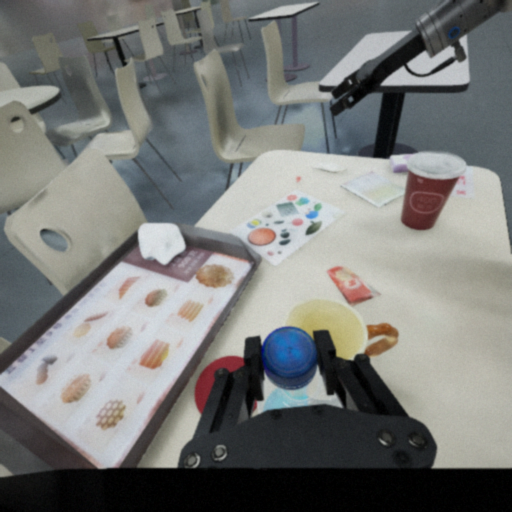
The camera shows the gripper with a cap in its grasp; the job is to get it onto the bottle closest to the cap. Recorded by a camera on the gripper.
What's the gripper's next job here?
Shift the cap 5.0 mm right and 7.0 mm farther from the camera. Then guide it straight on.
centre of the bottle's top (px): (298, 369)
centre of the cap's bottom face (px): (290, 363)
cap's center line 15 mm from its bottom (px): (288, 351)
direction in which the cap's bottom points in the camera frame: [0.12, 0.71, 0.70]
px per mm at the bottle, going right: 1.5
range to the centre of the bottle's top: 21.2 cm
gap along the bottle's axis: 23.2 mm
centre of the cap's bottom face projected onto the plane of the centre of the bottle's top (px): (291, 380)
